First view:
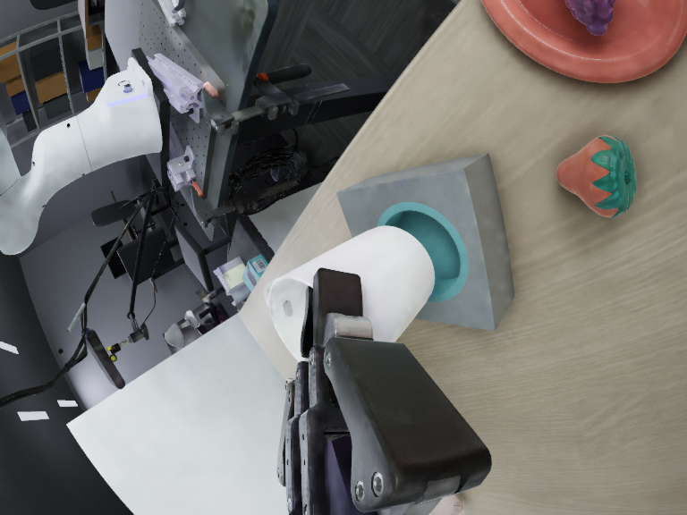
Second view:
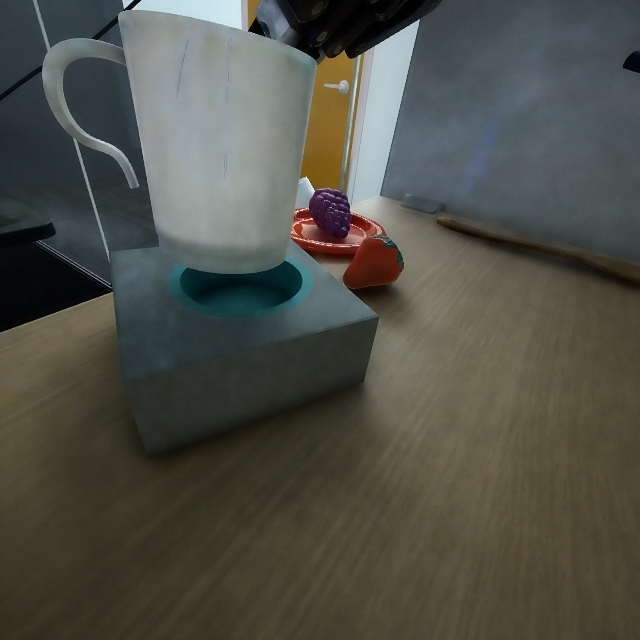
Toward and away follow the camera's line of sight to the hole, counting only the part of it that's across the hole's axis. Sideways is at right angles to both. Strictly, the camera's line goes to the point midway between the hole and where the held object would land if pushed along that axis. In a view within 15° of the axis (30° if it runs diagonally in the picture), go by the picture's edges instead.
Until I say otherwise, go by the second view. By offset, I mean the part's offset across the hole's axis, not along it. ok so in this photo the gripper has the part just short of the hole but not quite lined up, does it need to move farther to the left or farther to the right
farther to the right
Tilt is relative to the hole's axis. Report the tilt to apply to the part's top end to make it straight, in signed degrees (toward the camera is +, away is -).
+3°
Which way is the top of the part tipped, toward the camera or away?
away
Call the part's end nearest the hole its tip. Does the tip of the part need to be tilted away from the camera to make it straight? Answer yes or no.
yes
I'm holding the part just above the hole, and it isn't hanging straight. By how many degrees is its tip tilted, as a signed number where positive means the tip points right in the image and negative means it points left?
-4°
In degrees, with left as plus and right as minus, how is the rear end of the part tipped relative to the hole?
-4°
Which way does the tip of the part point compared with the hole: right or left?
Left
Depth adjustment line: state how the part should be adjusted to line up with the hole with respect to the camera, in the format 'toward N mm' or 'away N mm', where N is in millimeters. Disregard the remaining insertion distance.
away 3 mm
